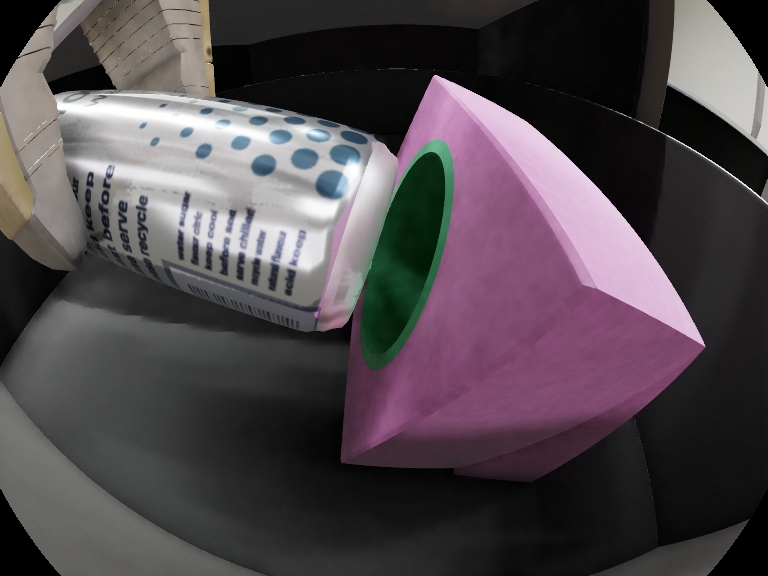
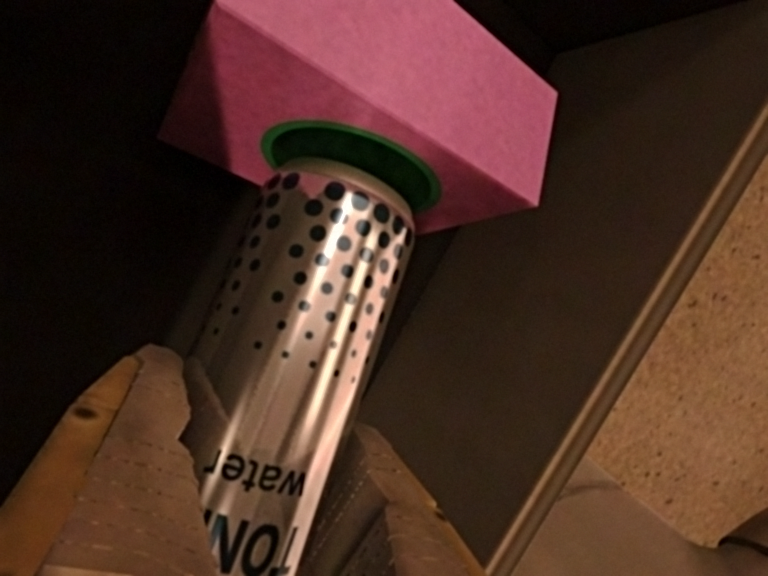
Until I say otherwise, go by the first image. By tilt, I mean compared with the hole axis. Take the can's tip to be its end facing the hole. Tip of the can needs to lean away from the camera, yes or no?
Yes

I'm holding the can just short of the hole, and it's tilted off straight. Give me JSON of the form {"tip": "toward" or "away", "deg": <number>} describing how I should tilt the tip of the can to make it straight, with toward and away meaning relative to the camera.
{"tip": "away", "deg": 5}

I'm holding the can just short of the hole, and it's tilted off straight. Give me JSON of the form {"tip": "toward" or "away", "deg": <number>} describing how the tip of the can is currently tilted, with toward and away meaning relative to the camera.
{"tip": "toward", "deg": 5}

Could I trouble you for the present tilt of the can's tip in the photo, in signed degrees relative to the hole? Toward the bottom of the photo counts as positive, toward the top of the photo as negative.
+2°

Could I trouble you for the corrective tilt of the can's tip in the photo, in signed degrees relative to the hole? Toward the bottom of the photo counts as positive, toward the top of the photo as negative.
-2°

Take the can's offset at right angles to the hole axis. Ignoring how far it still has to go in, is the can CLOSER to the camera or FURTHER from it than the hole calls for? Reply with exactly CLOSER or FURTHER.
CLOSER

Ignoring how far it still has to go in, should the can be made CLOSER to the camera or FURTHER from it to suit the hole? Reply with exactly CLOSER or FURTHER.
FURTHER
